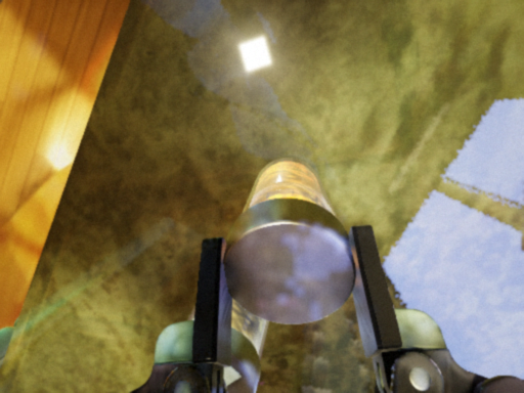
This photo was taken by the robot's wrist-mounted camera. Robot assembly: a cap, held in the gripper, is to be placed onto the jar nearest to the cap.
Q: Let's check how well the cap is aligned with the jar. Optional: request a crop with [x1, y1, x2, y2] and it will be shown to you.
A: [170, 170, 360, 360]
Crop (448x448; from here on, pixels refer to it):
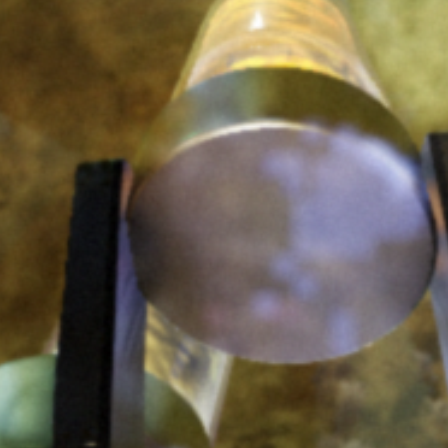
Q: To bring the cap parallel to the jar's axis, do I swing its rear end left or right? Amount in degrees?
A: Left, 2°
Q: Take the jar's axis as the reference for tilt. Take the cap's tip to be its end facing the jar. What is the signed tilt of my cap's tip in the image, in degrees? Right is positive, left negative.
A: -2°
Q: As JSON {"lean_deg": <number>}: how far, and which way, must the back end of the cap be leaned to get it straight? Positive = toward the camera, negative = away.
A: {"lean_deg": 16}
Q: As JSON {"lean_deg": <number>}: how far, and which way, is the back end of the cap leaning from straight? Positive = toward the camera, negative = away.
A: {"lean_deg": -16}
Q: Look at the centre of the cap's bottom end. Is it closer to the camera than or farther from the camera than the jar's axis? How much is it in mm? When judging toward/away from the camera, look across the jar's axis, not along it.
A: Farther, 0.6 mm
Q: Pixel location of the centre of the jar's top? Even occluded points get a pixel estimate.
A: (277, 171)
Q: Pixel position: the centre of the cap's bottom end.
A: (276, 194)
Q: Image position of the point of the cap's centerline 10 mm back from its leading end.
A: (275, 238)
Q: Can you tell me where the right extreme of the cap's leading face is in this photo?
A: (426, 206)
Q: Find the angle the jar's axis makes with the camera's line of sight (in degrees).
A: 21°
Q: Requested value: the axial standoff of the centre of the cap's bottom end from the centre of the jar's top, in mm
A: 8.2 mm
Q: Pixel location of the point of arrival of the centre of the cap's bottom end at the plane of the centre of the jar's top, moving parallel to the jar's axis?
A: (278, 175)
